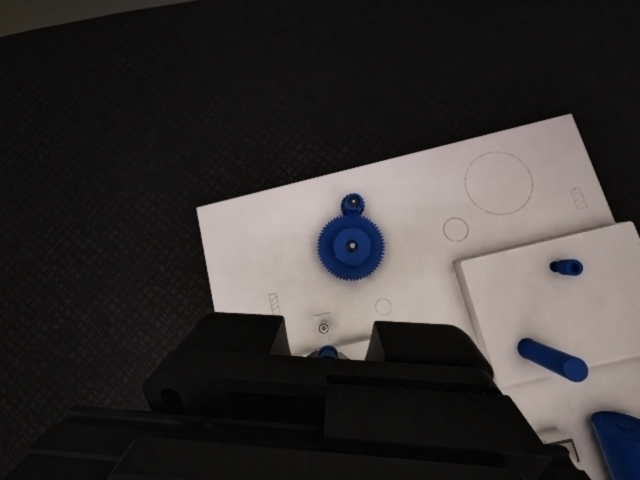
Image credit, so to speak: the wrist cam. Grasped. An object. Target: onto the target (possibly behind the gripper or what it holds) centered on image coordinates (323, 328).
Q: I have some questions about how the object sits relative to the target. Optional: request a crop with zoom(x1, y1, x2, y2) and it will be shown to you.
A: zoom(280, 290, 380, 390)
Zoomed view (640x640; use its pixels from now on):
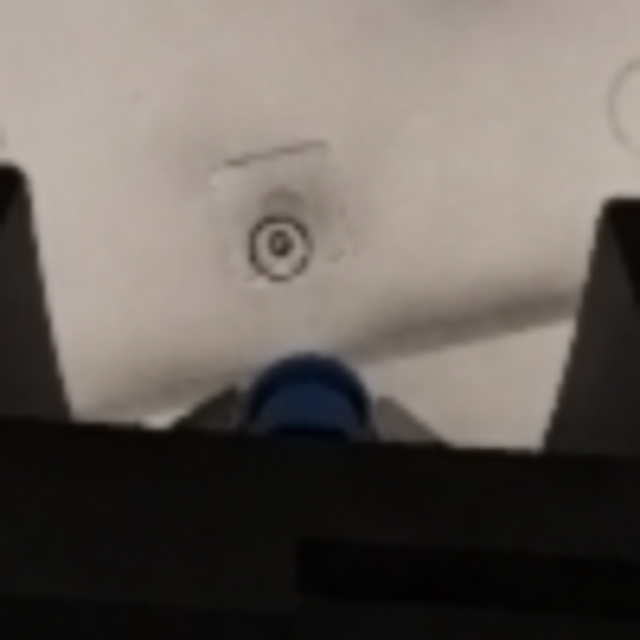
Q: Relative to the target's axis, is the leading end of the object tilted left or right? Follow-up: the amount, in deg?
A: Hard to tell from this view: somewhere between 10.0 degrees left and 35.0 degrees right. A closer look or another angle would help.
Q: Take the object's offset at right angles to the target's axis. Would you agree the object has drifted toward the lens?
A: No
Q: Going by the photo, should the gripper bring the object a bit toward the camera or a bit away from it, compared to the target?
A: A bit toward the camera, 8 mm.
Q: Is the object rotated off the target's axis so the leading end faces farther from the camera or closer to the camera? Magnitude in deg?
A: Hard to tell from this view: somewhere between 24.0 degrees closer and 21.0 degrees farther. I'd look again from closer, or from another side.
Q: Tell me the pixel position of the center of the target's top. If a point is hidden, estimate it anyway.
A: (279, 248)
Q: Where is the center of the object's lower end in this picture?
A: (309, 420)
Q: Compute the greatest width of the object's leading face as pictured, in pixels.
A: 137
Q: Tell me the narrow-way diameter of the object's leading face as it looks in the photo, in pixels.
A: 132
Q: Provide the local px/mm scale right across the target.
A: 7.4
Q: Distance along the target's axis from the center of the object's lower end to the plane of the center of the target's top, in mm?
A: Can't tell exactly at this size: about 19 to 41 mm. A closer look would settle it.
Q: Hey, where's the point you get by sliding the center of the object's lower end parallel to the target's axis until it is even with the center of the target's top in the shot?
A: (312, 315)
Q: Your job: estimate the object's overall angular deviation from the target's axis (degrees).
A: 1.8
